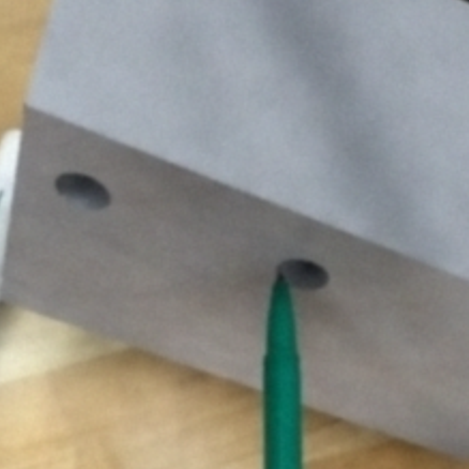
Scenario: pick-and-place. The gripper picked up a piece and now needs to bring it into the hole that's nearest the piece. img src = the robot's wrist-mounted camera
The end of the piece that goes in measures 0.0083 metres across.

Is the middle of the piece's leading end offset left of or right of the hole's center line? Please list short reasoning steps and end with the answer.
Leading end at [280, 272], hole at [302, 275]
Gap along the axis ≈ 0.2 mm
Pushed straight in, it lands at [280, 272]
Its miss has a component of 21.7 px left
Scale that way ≈ 4.43 px/mm
Offset = 21.7 / 4.43 = 4.9 mm
=> Left
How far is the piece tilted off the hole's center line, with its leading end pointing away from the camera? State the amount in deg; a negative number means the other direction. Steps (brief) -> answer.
If it were straight, the piece would be seen about 61° from end-on
It's seen about 55° from end-on
Its back end leans 61 - 55 = 6° toward the camera, so its leading end points away from the camera
=> 6
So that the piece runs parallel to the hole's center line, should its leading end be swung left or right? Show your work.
Leading end at [280, 272]
30 mm back along its center line: [282, 393]
If it were straight, that would be at [250, 397]
The difference has a component of 30.0 px right
At about 4.54 px/mm, that's 30.0 / 4.54 = 6.6 mm
Its back end leans asin(6.6 / 30) = 13° that way, so its leading end points left
=> Right
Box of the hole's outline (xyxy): [275, 259, 329, 289]
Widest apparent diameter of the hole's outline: 54 px
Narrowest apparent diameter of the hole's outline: 29 px
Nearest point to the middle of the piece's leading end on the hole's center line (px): [301, 275]
